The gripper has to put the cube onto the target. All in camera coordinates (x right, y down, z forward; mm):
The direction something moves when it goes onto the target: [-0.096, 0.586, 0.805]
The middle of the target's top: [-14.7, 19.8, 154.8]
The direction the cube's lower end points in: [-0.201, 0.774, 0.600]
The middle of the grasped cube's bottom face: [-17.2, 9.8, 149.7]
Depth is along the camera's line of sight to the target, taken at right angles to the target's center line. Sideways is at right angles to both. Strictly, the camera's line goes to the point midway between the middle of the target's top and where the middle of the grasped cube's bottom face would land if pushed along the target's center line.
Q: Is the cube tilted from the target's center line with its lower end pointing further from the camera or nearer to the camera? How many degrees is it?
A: Nearer, 16°

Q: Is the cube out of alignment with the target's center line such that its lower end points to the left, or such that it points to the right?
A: Left

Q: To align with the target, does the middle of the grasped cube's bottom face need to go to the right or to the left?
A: Right

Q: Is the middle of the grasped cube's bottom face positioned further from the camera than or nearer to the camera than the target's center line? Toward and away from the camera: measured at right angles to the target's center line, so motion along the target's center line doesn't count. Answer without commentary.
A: Further
